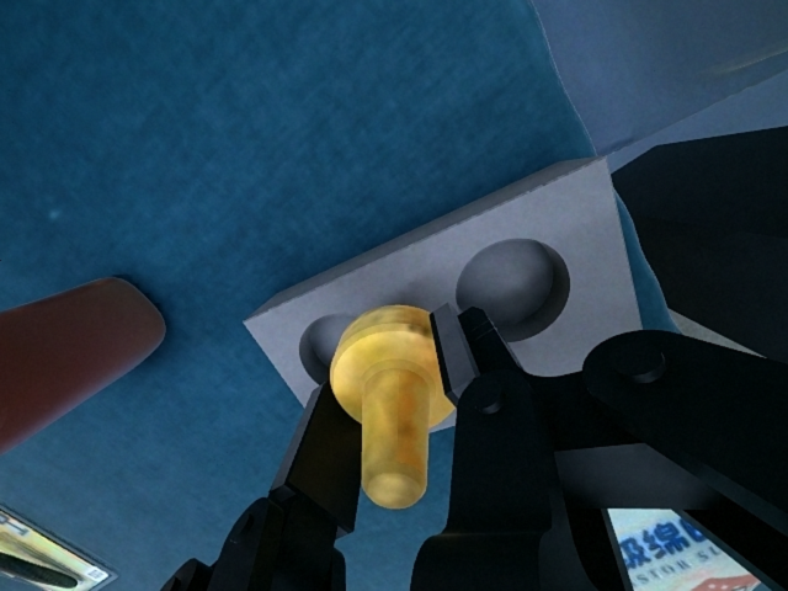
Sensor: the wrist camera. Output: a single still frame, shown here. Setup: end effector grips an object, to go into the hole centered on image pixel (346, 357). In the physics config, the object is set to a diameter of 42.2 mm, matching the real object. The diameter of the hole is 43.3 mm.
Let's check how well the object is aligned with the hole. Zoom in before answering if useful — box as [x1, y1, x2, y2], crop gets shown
[250, 170, 620, 540]
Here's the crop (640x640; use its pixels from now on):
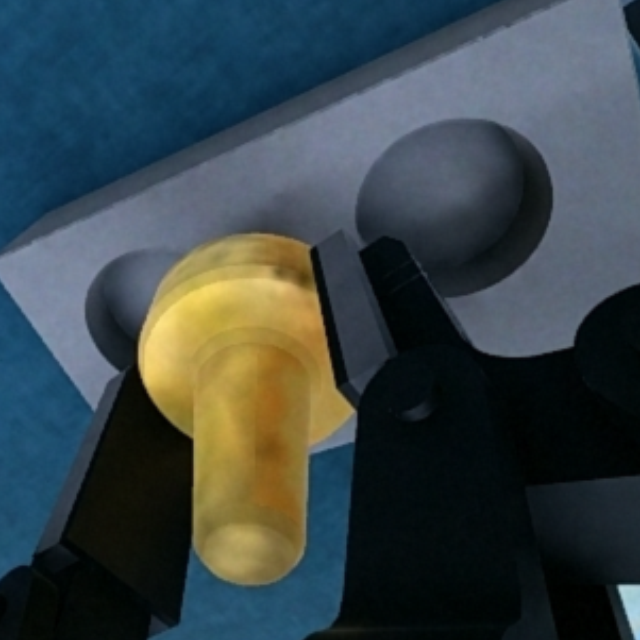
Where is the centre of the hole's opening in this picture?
[166, 323]
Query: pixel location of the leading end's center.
[256, 325]
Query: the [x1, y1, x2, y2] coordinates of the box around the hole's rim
[84, 247, 249, 390]
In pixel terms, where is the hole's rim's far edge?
[151, 388]
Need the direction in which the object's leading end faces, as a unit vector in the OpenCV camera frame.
[0.05, -0.37, 0.93]
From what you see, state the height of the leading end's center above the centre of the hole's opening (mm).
23 mm
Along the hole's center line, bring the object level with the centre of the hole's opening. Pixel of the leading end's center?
[261, 272]
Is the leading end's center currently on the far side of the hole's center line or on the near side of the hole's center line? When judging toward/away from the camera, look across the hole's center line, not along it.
near side
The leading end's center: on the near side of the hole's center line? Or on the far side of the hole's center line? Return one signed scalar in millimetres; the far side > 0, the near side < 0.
-21
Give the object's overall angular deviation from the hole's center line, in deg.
1°
